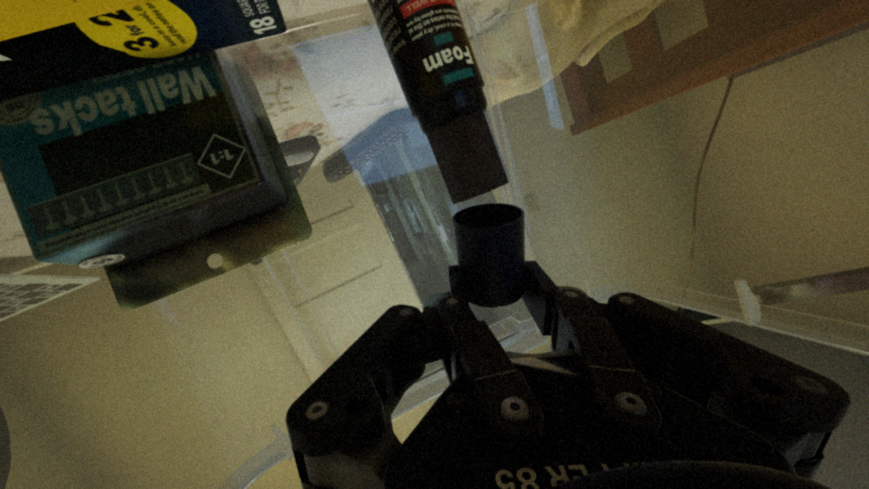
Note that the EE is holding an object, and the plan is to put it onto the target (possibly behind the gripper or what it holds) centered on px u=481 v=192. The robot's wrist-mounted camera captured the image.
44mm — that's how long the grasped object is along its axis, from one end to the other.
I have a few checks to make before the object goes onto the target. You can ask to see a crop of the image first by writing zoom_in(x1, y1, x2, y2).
zoom_in(430, 140, 600, 310)
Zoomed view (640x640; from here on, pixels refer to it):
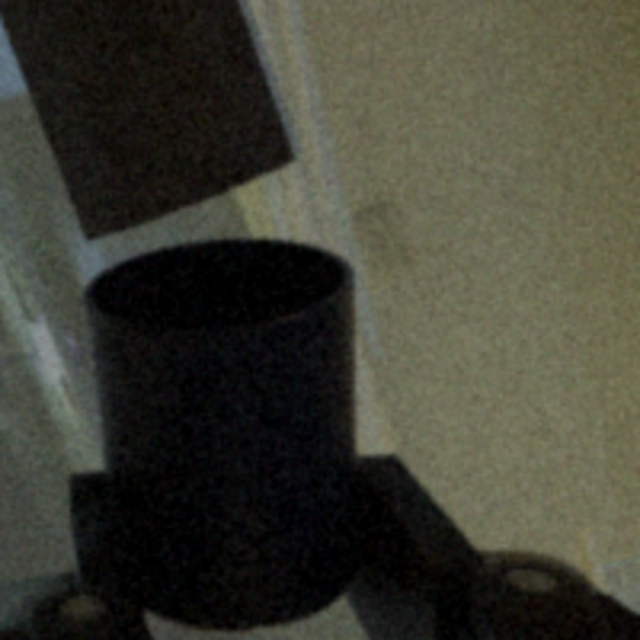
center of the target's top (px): (195, 197)
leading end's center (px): (215, 281)
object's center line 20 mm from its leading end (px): (225, 419)
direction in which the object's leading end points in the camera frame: [-0.14, -0.90, -0.41]
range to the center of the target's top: 15.2 cm
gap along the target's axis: 11.2 mm
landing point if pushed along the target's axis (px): (184, 199)
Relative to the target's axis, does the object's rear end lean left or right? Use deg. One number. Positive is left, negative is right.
15
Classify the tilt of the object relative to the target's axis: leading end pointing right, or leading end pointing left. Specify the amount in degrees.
15° right
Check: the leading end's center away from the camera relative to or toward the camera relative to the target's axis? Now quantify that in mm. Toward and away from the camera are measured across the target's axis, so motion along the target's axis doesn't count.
Can't tell exactly from this view: somewhere between 15.0 mm toward and 14.0 mm away. I'd look again from closer, or from another side.
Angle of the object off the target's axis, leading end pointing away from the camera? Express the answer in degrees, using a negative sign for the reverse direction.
-13
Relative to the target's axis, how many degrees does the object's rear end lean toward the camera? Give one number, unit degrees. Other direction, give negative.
-13
